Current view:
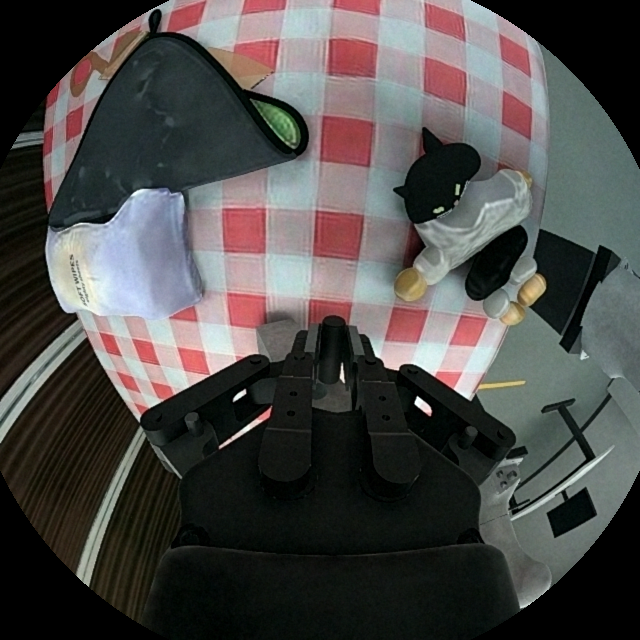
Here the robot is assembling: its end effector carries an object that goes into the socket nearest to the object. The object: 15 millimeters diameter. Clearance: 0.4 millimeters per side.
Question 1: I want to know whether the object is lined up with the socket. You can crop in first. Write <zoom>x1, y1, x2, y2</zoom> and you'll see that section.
<zoom>240, 260, 380, 400</zoom>
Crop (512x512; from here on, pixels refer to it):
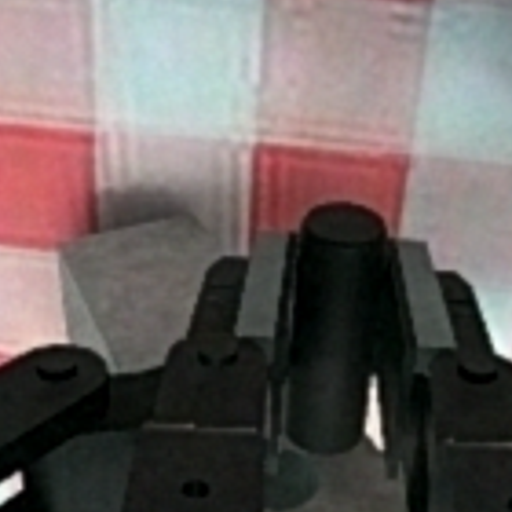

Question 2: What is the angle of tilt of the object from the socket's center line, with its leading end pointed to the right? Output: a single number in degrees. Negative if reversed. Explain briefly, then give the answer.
Leading end at [324, 426]
30 mm back along its center line: [338, 289]
If it were straight, that would be at [336, 291]
The difference has a component of 1.5 px to the right
At about 6.28 px/mm, that's 1.5 / 6.28 = 0.2 mm
Its tail end leans asin(0.2 / 30) = 0° that way
So: 0

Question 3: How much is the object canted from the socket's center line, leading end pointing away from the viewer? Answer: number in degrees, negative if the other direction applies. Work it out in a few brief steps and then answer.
If it were straight, the object would be seen about 46° from end-on
It's seen about 47° from end-on
Its tail end leans 47 - 46 = 1° away from the viewer, so its leading end points toward the viewer
So: -1

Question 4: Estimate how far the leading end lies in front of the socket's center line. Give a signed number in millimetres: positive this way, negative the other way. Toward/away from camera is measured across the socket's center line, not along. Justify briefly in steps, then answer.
Leading end at [324, 426], socket at [277, 478]
Gap along the axis ≈ 11.2 mm
Pushed straight in, it lands at [320, 468]
Its miss has a component of 12.7 px away from the viewer
Scale that way ≈ 3.91 px/mm
Offset = 12.7 / 3.91 = 3.2 mm
So: -3.2

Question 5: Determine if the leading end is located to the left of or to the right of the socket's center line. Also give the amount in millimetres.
Right, 7.9 mm

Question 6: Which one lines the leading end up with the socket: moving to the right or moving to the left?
Left

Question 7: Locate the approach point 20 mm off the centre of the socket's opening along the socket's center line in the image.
[281, 399]

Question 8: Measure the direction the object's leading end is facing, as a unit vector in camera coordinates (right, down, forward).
[-0.05, 0.86, 0.50]
